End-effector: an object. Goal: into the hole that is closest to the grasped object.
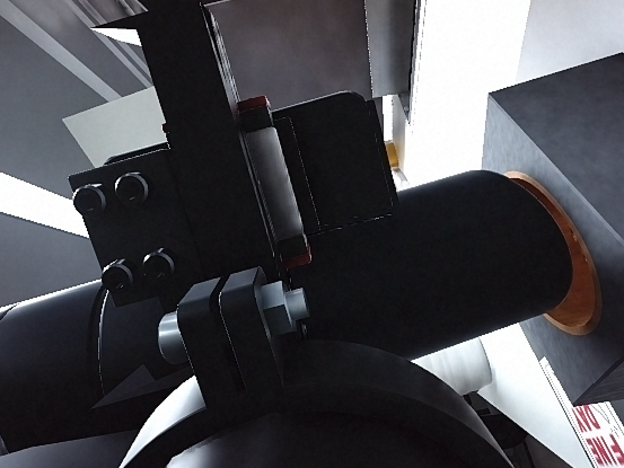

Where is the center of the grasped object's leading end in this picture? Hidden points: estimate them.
[505, 237]
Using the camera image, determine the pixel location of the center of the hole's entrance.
[536, 249]
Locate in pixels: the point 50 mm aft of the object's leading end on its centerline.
[397, 273]
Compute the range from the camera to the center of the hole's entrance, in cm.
18.3 cm
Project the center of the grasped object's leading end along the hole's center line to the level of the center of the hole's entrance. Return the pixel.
[534, 230]
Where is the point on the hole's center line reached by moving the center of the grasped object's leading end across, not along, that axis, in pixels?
[507, 256]
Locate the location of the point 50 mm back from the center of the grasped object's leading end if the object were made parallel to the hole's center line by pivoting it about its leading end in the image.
[389, 265]
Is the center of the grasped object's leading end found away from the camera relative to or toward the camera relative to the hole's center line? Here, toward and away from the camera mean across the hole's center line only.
Toward
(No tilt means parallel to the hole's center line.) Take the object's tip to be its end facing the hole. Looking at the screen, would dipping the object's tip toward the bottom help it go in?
Yes
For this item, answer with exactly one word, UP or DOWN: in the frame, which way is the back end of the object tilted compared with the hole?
DOWN
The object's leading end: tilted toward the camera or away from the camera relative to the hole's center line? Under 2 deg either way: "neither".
Away
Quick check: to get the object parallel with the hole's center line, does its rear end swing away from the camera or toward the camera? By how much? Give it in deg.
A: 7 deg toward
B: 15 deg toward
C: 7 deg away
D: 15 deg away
D
